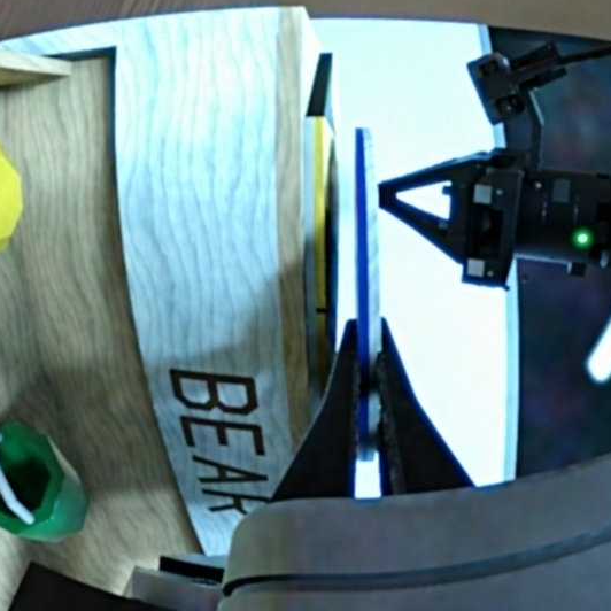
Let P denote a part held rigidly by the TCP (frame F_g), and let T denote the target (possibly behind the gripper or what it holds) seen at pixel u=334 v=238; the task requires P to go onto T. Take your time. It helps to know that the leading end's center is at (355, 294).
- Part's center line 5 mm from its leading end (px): (367, 294)
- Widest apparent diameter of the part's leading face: 329 px
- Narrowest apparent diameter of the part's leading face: 4 px
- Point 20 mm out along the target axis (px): (377, 238)
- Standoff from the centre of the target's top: 9.8 mm
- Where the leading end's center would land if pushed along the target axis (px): (332, 294)
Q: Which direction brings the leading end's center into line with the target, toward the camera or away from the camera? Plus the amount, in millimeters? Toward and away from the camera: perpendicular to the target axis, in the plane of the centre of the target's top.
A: Can't tell exactly from this view: somewhere between 7.0 mm away and 36.0 mm away. A closer look or another angle would help.
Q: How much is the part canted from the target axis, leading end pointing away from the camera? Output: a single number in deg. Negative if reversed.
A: 0
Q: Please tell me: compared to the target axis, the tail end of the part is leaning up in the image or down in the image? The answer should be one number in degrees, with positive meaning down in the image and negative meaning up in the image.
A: -1
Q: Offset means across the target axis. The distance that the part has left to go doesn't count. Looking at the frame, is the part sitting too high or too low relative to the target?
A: Too low
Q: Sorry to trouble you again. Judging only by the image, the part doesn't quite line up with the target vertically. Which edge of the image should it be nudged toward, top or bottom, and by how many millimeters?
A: Top, 25.1 mm
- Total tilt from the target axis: 1°
